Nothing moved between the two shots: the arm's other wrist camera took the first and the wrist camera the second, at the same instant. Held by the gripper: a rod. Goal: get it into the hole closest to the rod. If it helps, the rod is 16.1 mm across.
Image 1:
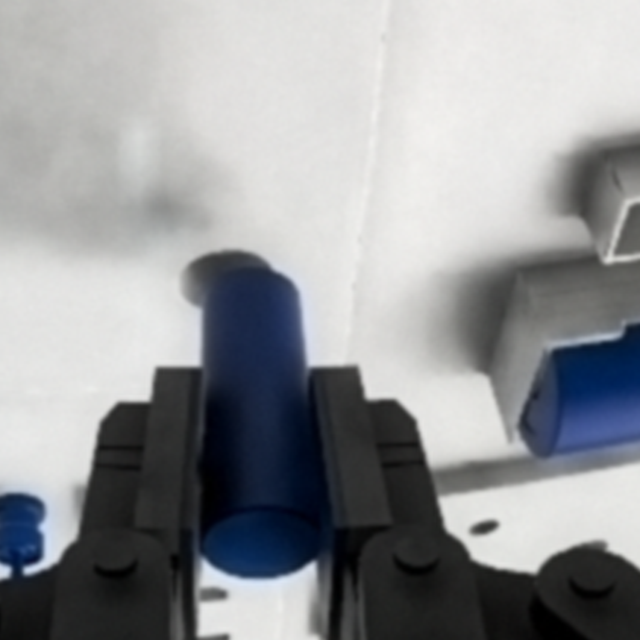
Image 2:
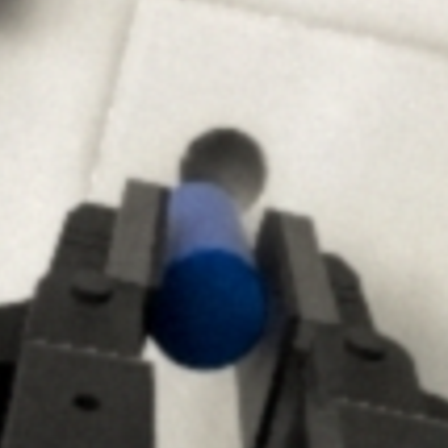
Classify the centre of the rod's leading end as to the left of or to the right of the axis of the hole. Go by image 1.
right
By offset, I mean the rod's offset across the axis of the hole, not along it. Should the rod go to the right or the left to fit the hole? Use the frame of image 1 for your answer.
It should go to the left.
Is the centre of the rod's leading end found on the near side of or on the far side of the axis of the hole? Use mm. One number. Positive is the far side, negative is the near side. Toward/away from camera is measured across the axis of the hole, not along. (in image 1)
-10.3
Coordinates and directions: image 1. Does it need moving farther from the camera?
Yes.
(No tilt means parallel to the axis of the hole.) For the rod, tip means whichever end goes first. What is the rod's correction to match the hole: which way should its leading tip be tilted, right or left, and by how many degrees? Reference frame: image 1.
Left, 4 degrees
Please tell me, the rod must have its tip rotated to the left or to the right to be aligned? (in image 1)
To the left.
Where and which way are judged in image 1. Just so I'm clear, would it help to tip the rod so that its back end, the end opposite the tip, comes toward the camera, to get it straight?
No
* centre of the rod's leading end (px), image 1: (251, 303)
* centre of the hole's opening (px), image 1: (225, 282)
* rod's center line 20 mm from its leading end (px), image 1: (255, 390)
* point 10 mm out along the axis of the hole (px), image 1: (231, 326)
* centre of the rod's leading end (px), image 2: (195, 228)
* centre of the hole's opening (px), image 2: (224, 173)
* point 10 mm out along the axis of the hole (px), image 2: (225, 171)
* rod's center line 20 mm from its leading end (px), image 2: (199, 256)
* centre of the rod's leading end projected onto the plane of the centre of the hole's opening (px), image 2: (196, 227)
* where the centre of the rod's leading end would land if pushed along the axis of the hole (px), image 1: (241, 241)
